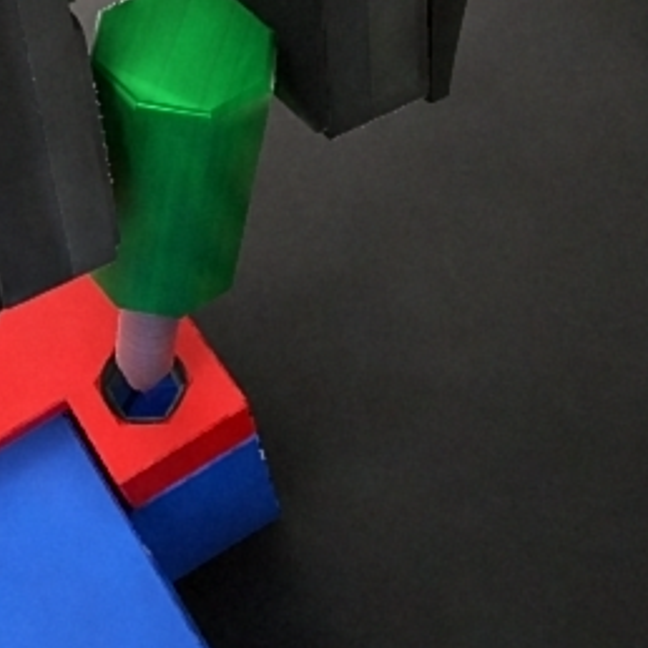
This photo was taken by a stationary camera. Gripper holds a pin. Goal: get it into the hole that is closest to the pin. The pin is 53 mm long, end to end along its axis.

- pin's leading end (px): (141, 379)
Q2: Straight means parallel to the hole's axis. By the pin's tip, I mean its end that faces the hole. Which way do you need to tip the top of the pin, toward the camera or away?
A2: toward
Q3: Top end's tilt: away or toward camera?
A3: away
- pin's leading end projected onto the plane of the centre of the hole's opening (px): (142, 380)
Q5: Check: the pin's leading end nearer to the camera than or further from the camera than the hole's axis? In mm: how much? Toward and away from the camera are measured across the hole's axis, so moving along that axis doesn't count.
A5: 0 mm
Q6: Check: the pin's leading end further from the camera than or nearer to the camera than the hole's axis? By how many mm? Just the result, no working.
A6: 0 mm
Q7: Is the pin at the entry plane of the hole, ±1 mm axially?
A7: yes
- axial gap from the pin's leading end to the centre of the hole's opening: 0 mm
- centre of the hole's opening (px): (142, 381)
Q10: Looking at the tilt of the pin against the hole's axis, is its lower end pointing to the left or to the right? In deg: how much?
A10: left, 15°
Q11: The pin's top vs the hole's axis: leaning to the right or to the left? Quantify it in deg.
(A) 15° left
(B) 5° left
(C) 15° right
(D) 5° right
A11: C
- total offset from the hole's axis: 0 mm
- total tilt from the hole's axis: 16°
